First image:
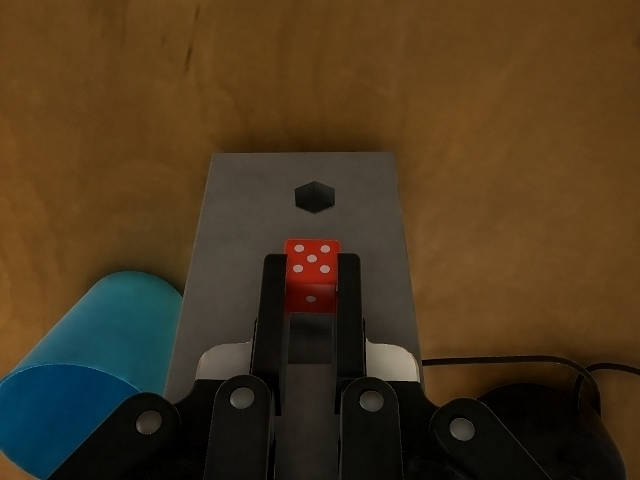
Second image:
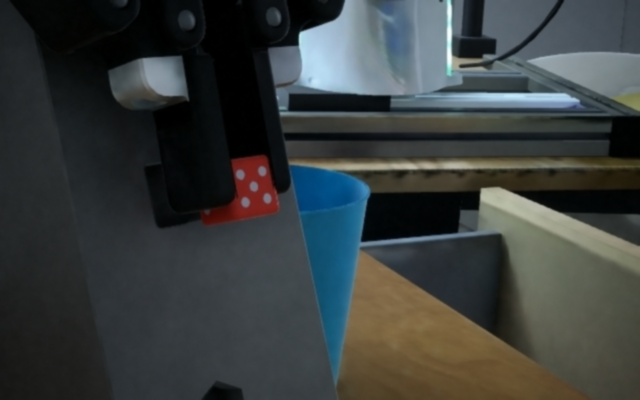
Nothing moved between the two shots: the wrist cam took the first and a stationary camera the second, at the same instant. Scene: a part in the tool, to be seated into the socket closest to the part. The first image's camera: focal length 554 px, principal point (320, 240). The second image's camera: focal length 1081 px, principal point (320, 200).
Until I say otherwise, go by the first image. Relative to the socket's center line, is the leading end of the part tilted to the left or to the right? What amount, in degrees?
2° left
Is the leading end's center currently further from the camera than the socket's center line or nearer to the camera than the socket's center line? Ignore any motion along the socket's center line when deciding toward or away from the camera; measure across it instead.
further
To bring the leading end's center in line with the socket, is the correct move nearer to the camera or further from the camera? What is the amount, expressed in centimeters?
0.32 cm nearer
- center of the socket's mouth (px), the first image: (312, 337)
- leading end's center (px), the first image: (311, 293)
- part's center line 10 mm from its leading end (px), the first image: (311, 271)
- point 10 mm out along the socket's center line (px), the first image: (311, 319)
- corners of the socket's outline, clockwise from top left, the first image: (284, 313), (341, 313), (342, 363), (281, 363)
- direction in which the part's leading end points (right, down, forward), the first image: [-0.01, 0.67, 0.74]
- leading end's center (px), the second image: (219, 194)
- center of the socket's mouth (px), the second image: (176, 191)
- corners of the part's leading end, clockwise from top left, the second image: (189, 168), (236, 162), (247, 218), (200, 227)
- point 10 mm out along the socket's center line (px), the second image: (197, 186)
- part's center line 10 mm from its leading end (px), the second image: (241, 189)
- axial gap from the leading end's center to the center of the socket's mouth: 1.88 cm
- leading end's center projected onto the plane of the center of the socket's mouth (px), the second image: (178, 203)
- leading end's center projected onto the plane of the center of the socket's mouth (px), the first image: (313, 328)
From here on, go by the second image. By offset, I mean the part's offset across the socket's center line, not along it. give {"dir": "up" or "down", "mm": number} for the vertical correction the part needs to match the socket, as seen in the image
{"dir": "up", "mm": 3.2}
